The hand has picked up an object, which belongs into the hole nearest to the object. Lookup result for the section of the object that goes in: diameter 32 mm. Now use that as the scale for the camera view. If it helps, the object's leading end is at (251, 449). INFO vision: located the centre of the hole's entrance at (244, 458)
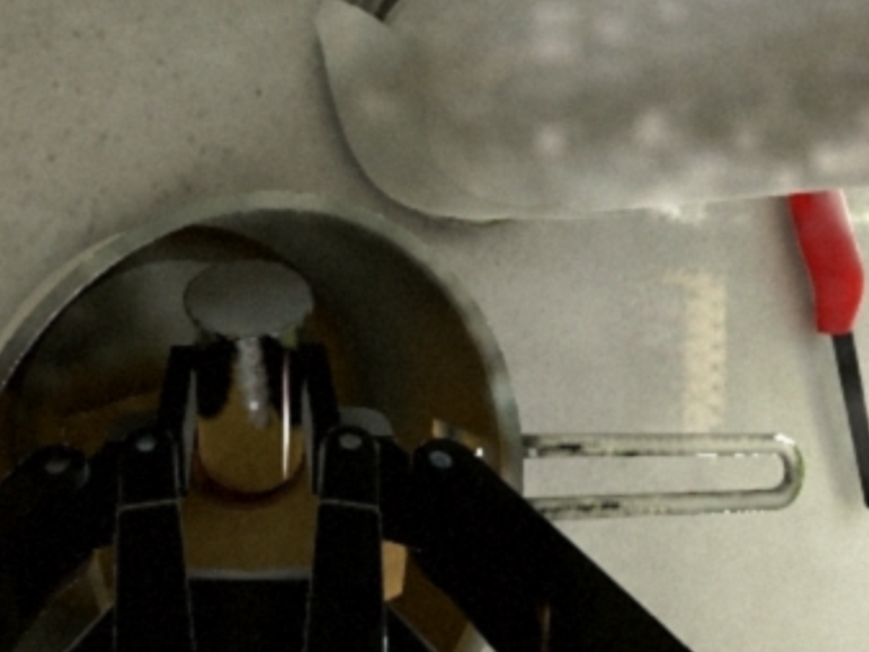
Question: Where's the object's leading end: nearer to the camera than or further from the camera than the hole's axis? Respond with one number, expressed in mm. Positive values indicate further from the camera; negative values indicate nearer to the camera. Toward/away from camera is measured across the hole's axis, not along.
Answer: 0.4
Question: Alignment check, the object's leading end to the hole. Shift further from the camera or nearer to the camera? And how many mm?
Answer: 0.4 mm nearer
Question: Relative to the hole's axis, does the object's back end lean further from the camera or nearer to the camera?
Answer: Nearer
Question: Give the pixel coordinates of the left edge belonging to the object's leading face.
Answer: (200, 450)
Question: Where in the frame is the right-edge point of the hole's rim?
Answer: (296, 457)
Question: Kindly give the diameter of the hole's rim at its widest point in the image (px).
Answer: 105
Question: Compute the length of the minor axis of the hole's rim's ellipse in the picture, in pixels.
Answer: 81
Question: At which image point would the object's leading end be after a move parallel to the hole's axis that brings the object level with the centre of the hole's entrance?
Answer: (251, 457)
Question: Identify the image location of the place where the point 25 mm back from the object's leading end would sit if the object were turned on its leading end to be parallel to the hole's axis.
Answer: (249, 386)
